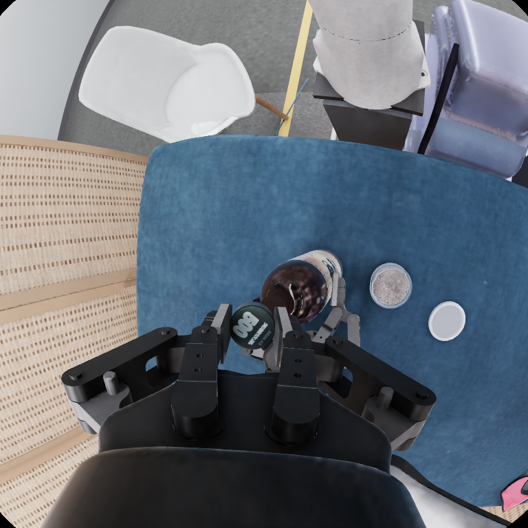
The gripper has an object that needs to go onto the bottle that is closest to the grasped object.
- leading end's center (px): [252, 322]
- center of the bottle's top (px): [273, 309]
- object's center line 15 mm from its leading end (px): [252, 328]
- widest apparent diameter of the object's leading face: 42 px
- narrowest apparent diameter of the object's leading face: 41 px
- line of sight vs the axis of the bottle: 29°
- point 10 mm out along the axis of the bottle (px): [268, 313]
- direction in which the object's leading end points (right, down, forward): [-0.03, 0.00, 1.00]
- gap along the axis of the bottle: 37 mm
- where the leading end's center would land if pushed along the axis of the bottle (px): [274, 306]

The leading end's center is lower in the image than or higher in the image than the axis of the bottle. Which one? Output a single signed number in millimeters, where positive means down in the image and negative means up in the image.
-3

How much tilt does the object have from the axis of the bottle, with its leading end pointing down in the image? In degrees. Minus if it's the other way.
+8

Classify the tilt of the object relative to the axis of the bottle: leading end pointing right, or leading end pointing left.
left

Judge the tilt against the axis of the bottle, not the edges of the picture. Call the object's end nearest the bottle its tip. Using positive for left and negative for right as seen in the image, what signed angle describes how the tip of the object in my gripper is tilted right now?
26°
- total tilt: 27°
